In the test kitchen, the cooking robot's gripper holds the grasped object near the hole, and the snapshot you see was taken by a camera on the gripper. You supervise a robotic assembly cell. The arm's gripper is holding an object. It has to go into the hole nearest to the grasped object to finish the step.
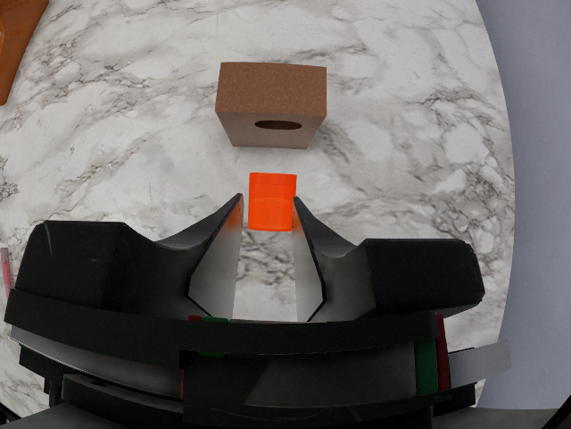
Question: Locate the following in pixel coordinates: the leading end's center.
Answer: [273, 173]
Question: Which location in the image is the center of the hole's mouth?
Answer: [278, 125]
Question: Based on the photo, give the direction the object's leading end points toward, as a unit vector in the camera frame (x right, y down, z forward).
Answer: [0.05, -0.99, -0.11]
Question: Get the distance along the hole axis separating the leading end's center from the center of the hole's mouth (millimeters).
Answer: 30 mm
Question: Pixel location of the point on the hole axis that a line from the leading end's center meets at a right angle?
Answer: [276, 175]
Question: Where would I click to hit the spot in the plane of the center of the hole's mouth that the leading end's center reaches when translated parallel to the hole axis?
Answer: [275, 122]
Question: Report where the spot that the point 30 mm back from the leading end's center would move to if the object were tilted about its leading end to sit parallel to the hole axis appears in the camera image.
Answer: [271, 228]
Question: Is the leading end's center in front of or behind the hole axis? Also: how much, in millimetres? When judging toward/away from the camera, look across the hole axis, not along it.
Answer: In front, 4 mm
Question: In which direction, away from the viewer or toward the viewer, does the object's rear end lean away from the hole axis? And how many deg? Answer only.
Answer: Away, 6°
